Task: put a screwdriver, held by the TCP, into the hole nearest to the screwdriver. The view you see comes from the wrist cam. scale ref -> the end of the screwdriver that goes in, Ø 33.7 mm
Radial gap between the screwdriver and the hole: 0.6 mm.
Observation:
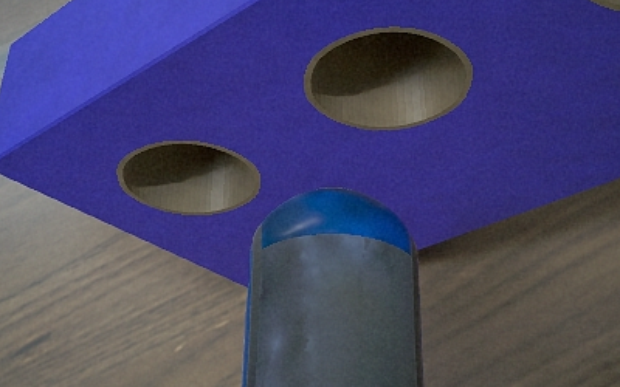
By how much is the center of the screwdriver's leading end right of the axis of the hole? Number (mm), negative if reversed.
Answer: -12.7
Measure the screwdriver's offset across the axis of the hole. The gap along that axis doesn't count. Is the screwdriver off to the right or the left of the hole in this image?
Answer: The left
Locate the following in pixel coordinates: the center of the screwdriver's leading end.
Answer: (332, 202)
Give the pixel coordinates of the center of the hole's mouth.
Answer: (387, 82)
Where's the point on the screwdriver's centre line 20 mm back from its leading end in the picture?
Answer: (332, 291)
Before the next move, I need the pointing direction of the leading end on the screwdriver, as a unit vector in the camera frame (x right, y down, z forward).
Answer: [0.02, -0.83, 0.55]
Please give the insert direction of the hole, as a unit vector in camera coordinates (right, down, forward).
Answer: [0.01, -0.83, 0.55]
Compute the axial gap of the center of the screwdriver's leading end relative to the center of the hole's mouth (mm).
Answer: 31.1
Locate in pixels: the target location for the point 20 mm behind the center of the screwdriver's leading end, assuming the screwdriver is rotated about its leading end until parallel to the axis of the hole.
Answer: (333, 291)
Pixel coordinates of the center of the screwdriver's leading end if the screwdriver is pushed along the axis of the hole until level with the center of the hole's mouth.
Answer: (331, 82)
